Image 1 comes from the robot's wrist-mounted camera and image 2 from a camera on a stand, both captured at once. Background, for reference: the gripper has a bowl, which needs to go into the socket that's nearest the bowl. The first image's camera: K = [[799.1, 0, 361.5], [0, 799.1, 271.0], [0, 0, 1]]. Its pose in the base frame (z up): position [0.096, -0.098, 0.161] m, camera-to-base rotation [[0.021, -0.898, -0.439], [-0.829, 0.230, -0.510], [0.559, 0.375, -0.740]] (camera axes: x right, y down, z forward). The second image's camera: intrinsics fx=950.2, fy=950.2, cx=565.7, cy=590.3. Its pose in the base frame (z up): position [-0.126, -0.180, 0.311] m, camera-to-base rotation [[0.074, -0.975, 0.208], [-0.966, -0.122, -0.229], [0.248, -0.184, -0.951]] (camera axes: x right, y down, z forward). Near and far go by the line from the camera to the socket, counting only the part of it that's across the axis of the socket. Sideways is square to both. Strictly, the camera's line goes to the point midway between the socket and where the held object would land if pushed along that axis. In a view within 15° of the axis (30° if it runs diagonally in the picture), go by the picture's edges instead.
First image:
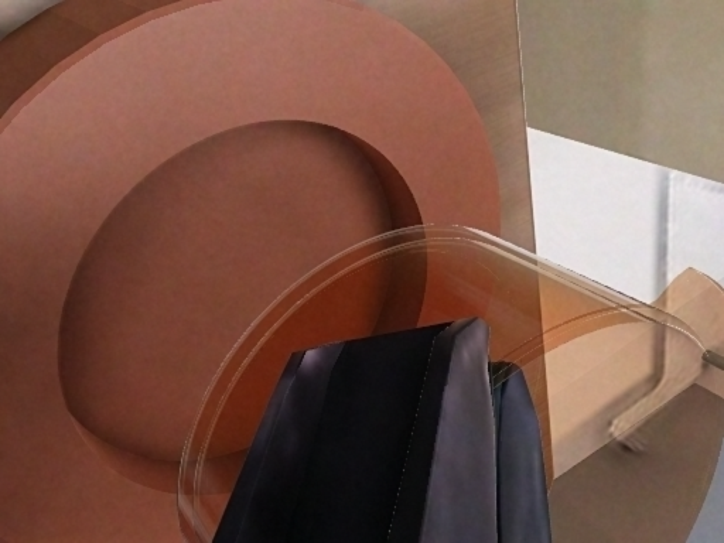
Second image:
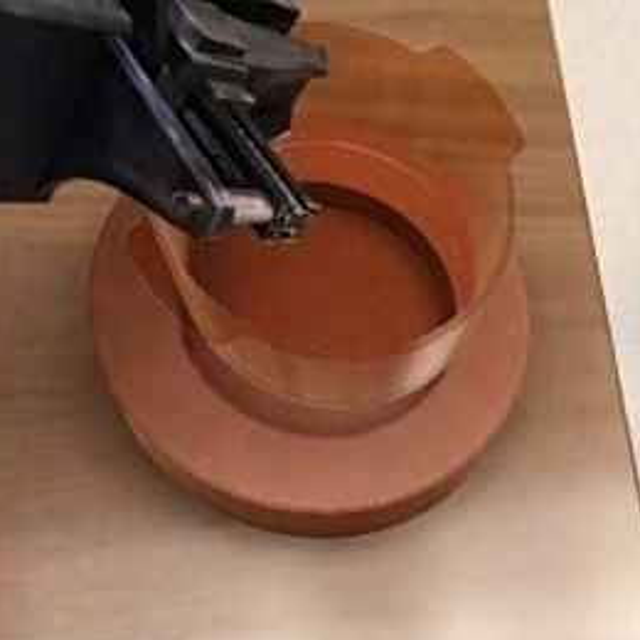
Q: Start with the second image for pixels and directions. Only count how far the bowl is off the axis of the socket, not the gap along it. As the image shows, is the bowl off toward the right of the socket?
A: Yes
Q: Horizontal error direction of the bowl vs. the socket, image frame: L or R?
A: R
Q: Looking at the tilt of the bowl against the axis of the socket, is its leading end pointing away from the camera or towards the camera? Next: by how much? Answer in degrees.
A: 1° away
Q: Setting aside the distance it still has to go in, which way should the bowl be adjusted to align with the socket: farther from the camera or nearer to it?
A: Farther
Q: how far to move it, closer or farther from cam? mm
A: farther, 6.7 mm
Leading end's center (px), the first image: (380, 425)
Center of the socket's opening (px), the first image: (267, 320)
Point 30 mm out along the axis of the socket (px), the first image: (346, 391)
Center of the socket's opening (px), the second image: (320, 306)
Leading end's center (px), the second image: (334, 270)
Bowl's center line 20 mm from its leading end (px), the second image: (335, 231)
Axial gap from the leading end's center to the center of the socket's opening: 34.7 mm
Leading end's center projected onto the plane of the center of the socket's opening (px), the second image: (332, 327)
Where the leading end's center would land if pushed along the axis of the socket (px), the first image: (286, 341)
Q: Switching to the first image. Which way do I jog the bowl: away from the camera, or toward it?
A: toward
